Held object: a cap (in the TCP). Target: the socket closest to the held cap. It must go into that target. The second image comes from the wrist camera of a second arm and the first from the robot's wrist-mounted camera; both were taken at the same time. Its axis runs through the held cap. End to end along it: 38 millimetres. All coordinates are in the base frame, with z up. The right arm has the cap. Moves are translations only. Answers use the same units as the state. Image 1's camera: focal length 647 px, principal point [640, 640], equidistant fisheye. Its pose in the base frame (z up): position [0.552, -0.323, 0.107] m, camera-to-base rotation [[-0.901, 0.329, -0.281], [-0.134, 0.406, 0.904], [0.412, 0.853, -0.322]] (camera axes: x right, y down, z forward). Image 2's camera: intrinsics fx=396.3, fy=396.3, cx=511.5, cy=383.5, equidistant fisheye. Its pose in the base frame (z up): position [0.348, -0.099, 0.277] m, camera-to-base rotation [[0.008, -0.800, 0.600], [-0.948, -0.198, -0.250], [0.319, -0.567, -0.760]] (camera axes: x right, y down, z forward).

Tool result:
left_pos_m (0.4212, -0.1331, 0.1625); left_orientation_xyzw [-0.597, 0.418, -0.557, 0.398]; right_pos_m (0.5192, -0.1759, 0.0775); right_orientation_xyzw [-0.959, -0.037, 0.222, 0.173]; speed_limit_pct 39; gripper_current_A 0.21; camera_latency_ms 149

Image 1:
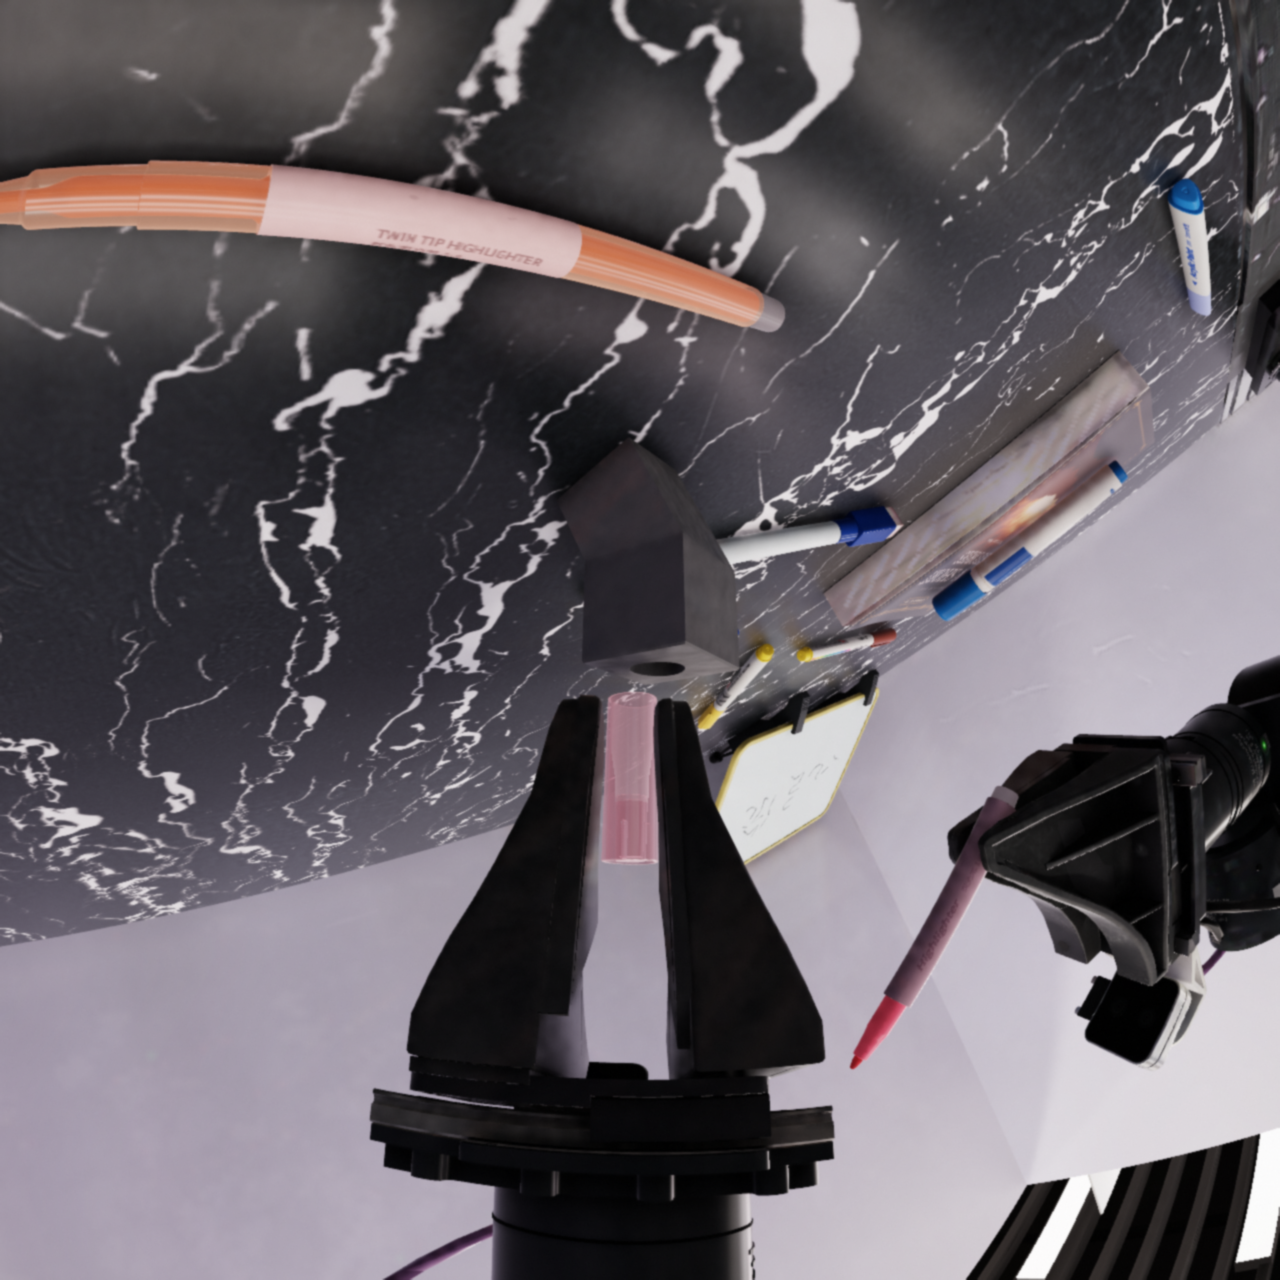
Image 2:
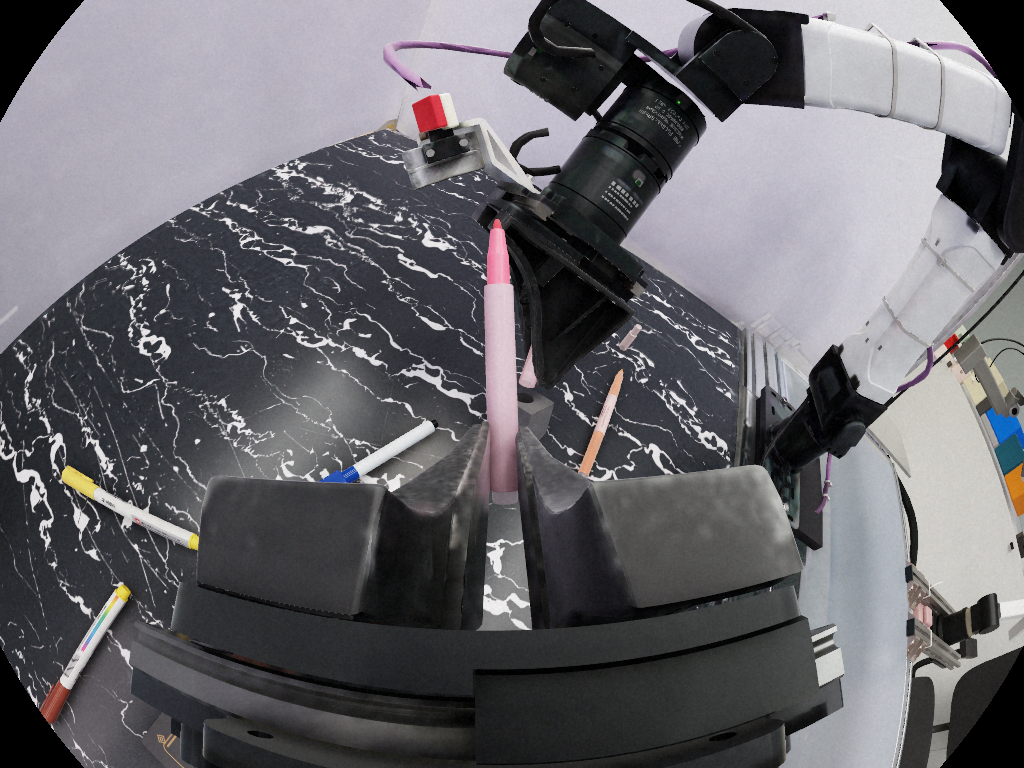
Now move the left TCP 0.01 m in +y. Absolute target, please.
(0.4212, -0.1231, 0.1625)

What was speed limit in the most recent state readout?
39%
